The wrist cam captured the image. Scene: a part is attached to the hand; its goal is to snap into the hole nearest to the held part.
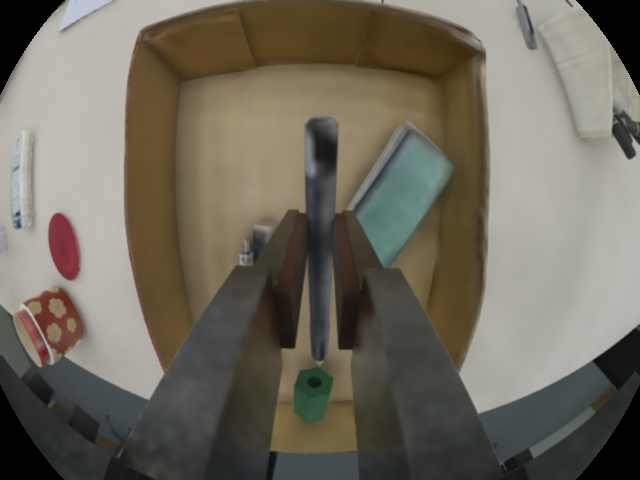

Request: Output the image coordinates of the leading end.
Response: (319, 365)
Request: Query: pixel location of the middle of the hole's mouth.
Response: (314, 382)
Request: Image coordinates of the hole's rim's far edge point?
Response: (315, 376)
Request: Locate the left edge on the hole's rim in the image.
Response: (307, 381)
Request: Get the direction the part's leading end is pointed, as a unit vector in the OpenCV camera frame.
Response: [0.00, 0.78, 0.62]
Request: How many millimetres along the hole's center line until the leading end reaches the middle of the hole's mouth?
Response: 30 mm
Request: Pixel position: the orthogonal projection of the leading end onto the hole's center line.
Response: (317, 361)
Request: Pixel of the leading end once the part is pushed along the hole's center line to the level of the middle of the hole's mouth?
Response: (316, 385)
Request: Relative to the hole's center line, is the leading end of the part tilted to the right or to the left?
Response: Right
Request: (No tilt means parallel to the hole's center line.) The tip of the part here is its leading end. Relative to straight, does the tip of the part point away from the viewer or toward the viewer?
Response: away
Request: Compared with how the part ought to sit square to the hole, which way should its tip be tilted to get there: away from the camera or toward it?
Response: Toward it
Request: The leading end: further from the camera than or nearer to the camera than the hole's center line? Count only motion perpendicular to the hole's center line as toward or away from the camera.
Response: Nearer
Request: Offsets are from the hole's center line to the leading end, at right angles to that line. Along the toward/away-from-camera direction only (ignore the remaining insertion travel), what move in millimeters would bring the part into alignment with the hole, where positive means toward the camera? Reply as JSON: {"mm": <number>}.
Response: {"mm": -3}
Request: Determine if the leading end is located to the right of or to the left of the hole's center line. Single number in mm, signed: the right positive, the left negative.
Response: 2
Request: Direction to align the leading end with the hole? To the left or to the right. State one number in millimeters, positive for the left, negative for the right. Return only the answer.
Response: 2
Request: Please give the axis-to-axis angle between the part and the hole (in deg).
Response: 15°
